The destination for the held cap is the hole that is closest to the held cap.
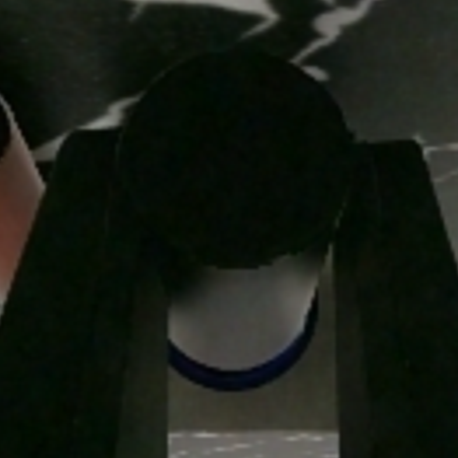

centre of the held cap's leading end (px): (232, 296)
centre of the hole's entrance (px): (231, 303)
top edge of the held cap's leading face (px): (231, 223)
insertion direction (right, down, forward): [0.00, 0.11, 0.99]
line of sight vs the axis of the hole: 3°
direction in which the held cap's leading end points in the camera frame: [0.01, 0.29, 0.96]

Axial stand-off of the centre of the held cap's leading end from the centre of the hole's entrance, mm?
Hard to tell from nearly end-on: probably 10 to 23 mm. A side view would settle it.
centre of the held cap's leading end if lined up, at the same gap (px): (233, 295)
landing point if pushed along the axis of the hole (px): (230, 304)

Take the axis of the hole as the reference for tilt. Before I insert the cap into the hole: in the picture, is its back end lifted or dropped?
Lifted

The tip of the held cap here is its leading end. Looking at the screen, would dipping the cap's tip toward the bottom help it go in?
No
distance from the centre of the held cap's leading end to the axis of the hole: 0 mm
